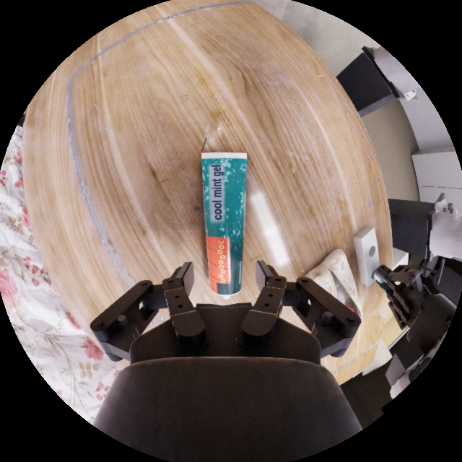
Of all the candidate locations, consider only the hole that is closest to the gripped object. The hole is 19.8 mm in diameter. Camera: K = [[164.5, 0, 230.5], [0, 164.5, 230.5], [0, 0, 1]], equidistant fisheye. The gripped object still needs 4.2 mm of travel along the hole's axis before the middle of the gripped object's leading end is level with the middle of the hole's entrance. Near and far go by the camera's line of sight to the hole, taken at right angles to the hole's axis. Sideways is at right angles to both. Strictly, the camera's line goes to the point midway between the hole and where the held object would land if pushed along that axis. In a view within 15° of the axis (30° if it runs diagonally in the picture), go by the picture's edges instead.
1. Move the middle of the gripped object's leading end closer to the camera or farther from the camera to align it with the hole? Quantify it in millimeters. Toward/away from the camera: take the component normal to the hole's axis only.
Unclear from this view: somewhere between 9.0 mm closer and 8.0 mm farther. A closer look or another angle would help.

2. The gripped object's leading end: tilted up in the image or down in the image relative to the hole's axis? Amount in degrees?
Can't tell exactly from this view: somewhere between 35° up and 4° up. I'd look again from closer, or from another side.

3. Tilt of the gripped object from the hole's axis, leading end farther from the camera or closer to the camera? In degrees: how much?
Hard to tell from this view: somewhere between 3° farther and 34° farther. A closer look or another angle would help.
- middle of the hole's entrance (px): [374, 274]
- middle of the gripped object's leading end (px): [377, 273]
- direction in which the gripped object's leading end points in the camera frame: [0.17, -0.30, 0.94]
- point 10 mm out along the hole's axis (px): [378, 276]
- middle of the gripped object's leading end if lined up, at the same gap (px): [376, 275]
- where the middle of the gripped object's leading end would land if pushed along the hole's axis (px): [376, 272]
